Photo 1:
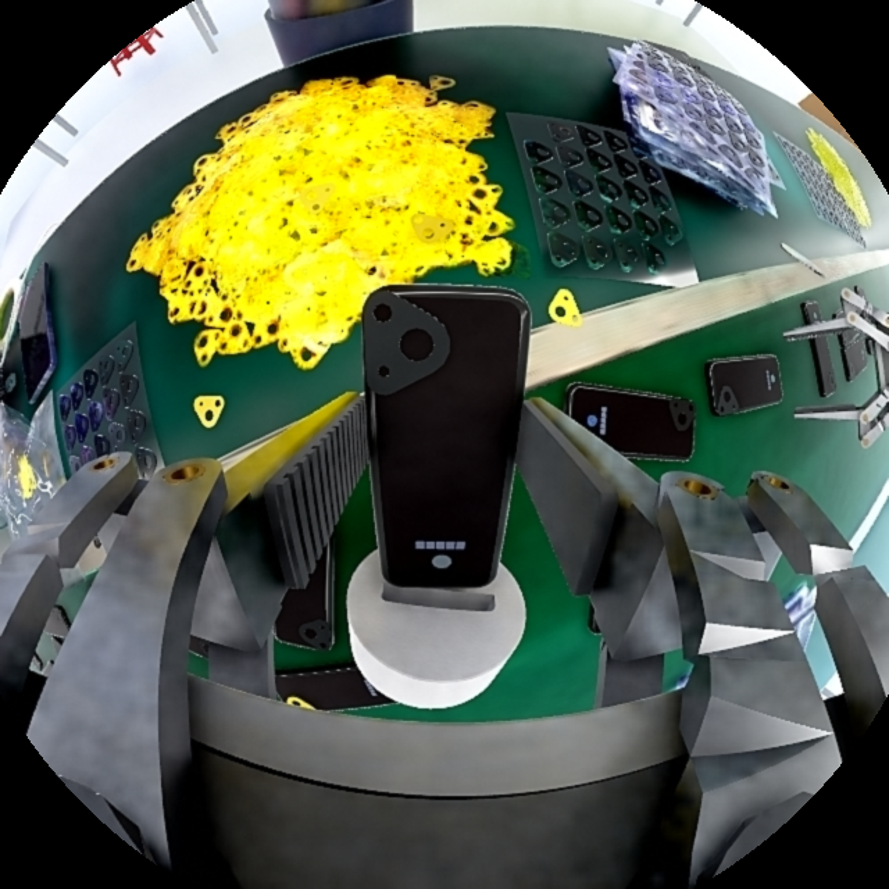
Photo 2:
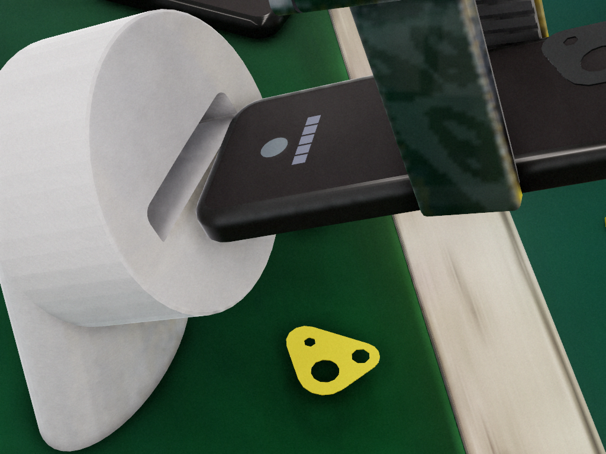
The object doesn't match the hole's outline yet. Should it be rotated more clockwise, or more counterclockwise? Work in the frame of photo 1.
It should be rotated more clockwise.
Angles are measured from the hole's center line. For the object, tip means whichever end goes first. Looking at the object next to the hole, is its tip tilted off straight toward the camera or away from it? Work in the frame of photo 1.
Its tip is tilted off toward the camera.
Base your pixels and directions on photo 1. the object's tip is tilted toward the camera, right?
yes
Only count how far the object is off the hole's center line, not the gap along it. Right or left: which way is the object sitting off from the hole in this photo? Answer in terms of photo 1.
left
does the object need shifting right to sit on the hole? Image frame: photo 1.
yes
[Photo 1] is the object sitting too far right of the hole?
no
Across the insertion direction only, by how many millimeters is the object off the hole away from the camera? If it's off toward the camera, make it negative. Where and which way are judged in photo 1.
+5 mm
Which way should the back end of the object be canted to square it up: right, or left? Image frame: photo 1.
It should be canted right.
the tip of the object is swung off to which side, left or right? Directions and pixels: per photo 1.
right
